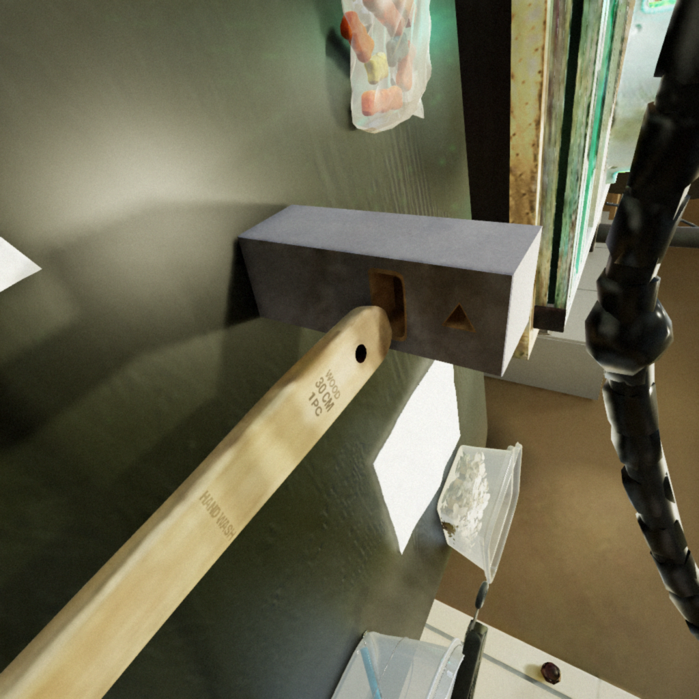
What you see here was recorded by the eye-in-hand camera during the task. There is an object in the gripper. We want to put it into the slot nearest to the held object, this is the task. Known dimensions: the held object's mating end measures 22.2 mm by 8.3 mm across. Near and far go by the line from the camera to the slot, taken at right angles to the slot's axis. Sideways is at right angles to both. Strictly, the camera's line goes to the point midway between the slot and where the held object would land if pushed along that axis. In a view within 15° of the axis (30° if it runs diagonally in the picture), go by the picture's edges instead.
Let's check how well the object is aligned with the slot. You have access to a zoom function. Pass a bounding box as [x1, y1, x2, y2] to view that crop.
[220, 240, 460, 480]
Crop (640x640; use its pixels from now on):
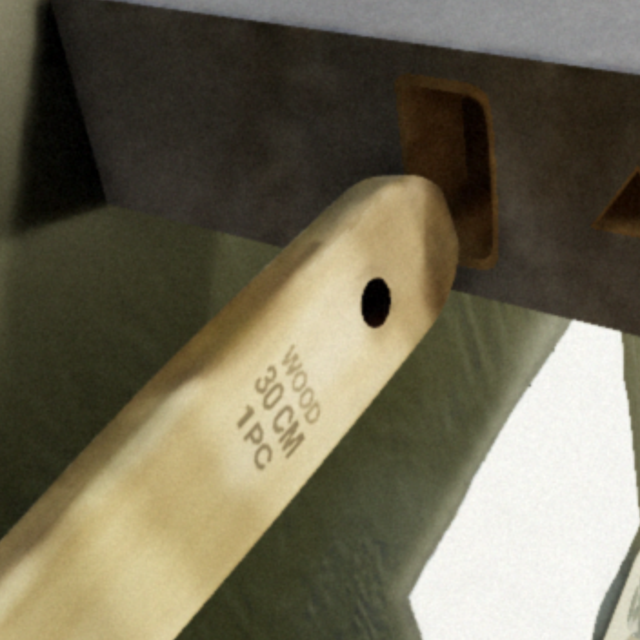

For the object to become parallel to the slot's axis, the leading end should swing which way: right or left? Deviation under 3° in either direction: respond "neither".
neither

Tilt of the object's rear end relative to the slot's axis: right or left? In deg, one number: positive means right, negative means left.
1

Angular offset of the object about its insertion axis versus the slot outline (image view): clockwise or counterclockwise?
counterclockwise

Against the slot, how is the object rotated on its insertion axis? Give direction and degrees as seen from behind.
Anticlockwise 13°

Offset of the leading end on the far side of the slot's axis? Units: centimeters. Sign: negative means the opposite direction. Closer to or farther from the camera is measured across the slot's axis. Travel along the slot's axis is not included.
0.27

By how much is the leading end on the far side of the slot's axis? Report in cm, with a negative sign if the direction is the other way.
0.27
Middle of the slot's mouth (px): [448, 176]
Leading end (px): [431, 212]
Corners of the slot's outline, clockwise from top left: [399, 83], [486, 97], [495, 263], [416, 245]
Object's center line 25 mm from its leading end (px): [341, 317]
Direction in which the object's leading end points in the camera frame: [0.50, -0.57, 0.65]
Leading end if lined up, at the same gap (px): [432, 194]
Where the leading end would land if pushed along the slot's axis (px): [447, 194]
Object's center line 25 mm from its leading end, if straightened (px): [340, 314]
